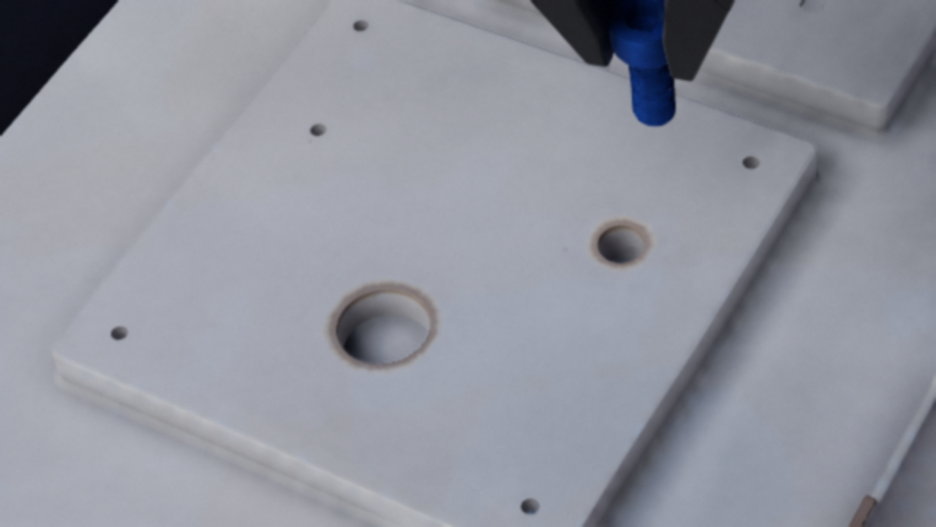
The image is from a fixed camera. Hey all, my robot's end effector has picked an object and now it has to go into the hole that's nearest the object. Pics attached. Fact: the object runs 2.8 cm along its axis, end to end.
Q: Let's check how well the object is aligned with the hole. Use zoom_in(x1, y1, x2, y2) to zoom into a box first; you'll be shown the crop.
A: zoom_in(430, 0, 800, 370)
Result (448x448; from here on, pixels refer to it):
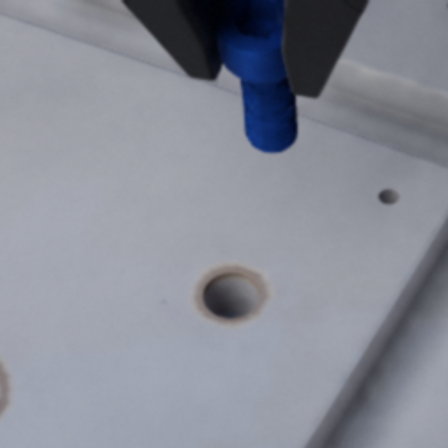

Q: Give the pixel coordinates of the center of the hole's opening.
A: (231, 294)

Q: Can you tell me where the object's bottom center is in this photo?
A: (271, 132)

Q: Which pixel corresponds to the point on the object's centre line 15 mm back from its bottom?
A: (264, 71)

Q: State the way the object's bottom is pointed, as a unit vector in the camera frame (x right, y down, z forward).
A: [0.13, 0.54, 0.83]

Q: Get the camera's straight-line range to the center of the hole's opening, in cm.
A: 49.0 cm

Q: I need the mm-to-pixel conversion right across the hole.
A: 6.3

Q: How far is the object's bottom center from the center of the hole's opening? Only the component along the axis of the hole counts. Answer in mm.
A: 37 mm

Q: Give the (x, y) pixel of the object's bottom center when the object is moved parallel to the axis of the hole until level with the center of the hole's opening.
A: (277, 288)

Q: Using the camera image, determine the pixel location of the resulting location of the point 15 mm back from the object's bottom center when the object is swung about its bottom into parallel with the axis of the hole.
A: (269, 63)

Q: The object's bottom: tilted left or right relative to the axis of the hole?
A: Right

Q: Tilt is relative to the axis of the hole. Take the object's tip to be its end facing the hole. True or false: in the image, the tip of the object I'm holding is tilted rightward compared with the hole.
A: True

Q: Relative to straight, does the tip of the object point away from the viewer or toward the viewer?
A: away

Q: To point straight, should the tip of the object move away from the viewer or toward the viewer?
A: toward

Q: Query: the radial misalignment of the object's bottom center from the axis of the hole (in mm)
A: 7
